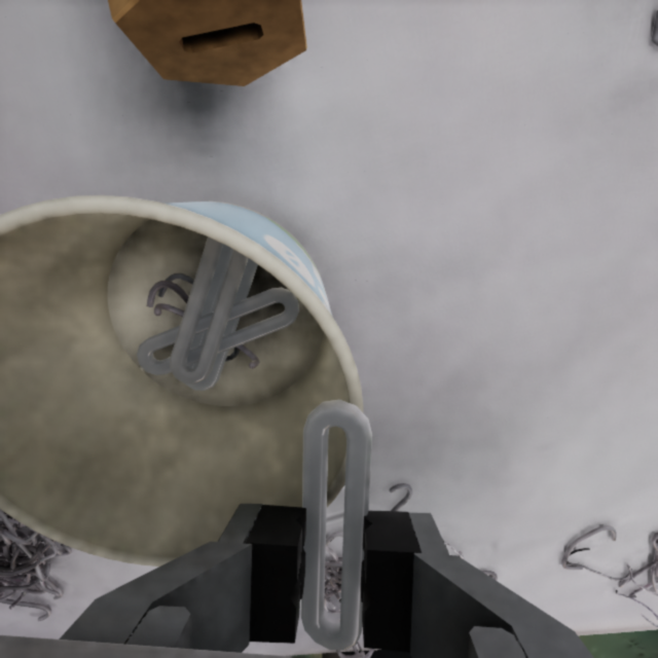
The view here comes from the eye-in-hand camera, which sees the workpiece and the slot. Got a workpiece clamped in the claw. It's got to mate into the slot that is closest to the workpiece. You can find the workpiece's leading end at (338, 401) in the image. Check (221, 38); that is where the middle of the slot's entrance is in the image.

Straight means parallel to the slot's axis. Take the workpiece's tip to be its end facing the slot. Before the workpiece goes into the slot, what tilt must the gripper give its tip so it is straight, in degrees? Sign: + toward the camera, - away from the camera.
-5°

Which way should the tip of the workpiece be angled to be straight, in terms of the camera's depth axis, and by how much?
Away from the camera, 5°

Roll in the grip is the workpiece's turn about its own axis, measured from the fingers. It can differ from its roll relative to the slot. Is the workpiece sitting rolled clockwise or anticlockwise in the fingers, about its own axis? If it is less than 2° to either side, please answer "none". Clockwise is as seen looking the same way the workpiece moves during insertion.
Anticlockwise

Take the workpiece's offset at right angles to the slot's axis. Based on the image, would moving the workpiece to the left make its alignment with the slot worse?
No

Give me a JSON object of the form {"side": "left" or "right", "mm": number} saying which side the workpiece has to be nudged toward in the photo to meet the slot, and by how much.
{"side": "left", "mm": 9}

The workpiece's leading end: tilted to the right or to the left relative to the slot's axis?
Right

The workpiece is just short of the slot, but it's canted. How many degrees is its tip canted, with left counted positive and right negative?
-11°

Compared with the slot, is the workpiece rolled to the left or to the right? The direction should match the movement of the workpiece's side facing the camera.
Left
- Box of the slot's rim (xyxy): [178, 23, 263, 52]
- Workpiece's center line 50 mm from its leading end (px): (332, 608)
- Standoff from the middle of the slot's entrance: 70 mm
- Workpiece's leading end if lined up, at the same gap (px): (294, 409)
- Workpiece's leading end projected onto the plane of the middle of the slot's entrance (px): (271, 28)
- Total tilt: 12°
